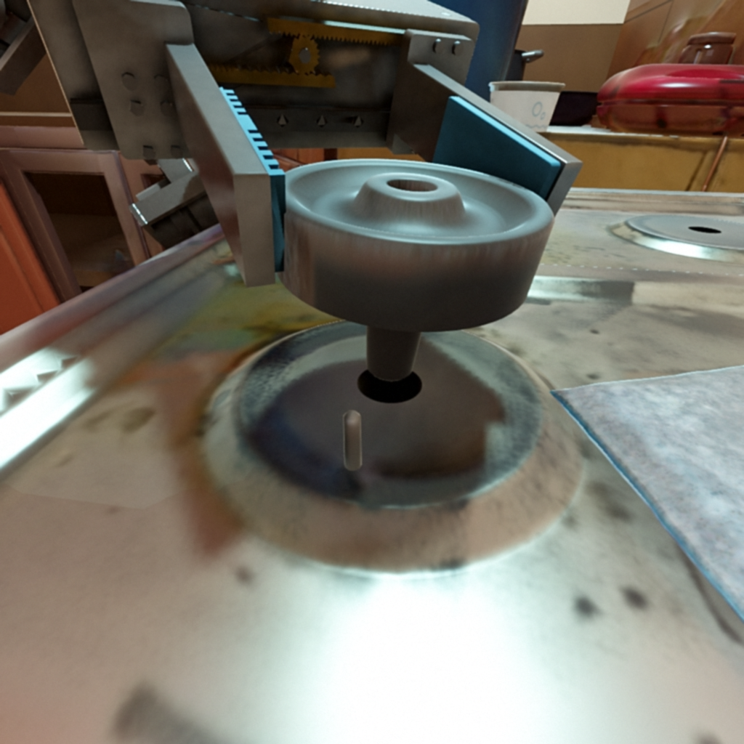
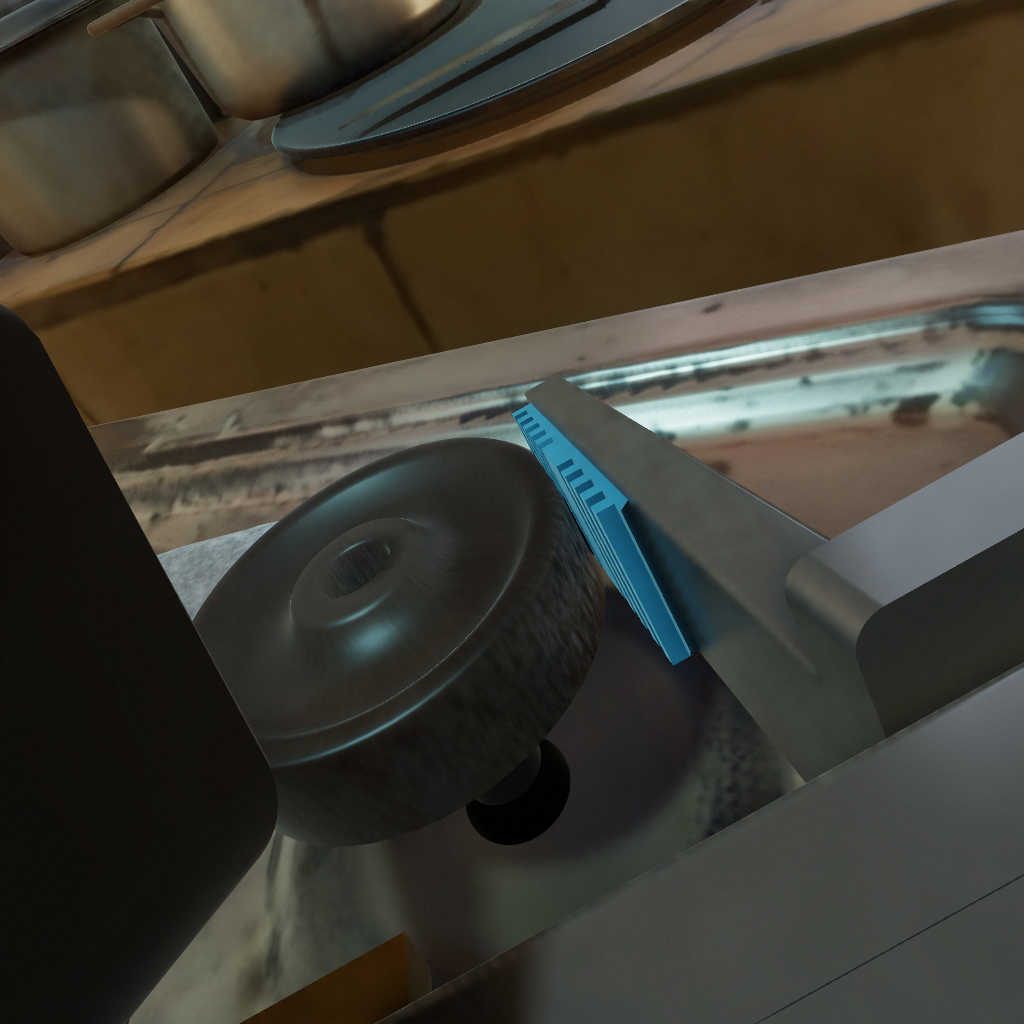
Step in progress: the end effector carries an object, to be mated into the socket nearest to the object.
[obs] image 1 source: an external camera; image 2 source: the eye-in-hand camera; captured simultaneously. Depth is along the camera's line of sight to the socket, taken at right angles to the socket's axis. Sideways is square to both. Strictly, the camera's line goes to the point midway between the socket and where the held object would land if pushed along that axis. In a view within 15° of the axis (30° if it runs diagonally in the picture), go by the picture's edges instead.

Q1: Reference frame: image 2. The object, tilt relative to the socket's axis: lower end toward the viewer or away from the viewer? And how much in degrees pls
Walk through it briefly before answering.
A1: If it were straight, the object would be seen about 35° from end-on
It's seen about 41° from end-on
Its top leans 41 - 35 = 6° away from the viewer, so its lower end points toward the viewer
Final answer: toward, 6°

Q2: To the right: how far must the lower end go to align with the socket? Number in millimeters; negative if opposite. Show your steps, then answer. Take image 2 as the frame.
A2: Lower end at (506,770), socket at (516,787)
Gap along the axis ≈ 6.3 mm
Pushed straight in, it lands at (518,785)
Its miss has a component of 2.6 px to the right
Scale that way ≈ 5.46 px/mm
Offset = 2.6 / 5.46 = 0.5 mm
Final answer: -0.5
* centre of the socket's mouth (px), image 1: (389,382)
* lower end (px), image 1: (389,367)
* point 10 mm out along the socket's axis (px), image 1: (390,356)
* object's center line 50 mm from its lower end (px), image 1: (410,200)
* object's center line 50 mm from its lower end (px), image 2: (365,585)
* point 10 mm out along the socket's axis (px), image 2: (496,762)
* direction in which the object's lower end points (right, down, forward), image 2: [0.41, 0.73, 0.55]
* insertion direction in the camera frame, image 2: [0.37, 0.67, 0.64]
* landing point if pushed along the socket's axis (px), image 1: (388,383)
